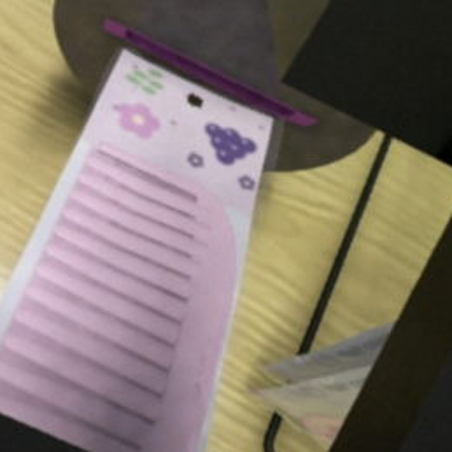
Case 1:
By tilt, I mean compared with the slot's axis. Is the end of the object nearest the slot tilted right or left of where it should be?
left
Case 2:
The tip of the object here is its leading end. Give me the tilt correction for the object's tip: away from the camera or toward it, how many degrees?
Toward the camera, 18.7°
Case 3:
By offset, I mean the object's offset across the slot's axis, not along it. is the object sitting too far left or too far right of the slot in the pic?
too far left
